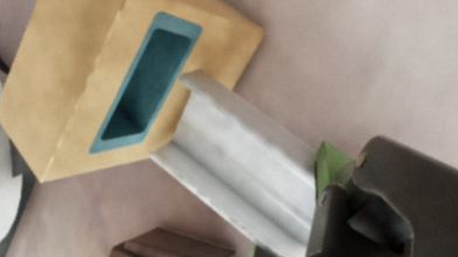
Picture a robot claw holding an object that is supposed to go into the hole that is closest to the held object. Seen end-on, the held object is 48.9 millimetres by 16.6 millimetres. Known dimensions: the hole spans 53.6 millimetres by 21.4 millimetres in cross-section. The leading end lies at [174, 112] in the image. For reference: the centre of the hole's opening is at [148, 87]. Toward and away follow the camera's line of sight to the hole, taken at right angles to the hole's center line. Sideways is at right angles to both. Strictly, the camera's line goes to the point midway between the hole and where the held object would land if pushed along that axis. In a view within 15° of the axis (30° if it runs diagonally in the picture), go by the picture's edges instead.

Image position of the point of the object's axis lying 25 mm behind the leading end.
[216, 144]
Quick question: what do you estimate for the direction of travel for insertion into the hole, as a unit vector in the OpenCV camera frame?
[-0.73, -0.57, 0.37]
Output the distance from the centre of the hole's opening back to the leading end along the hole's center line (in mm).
5.2 mm
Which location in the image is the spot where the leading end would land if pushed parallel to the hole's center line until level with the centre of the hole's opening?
[168, 105]
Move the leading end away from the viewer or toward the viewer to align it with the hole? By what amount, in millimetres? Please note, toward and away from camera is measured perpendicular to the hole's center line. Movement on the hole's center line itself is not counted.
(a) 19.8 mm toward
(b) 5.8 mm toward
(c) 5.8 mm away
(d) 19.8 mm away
a
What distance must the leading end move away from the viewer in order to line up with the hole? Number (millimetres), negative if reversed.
-19.8
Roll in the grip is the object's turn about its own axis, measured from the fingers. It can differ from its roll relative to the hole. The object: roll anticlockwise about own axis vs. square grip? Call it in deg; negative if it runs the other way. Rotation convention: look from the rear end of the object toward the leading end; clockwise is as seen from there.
+11
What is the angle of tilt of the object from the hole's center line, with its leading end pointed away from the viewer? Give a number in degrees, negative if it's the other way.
-10
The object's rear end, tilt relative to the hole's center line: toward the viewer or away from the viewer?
Away
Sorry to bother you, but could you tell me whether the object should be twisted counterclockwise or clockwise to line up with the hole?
Clockwise
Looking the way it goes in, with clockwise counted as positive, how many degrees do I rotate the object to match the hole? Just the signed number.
+12
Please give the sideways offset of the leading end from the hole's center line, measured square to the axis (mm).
19.8 mm
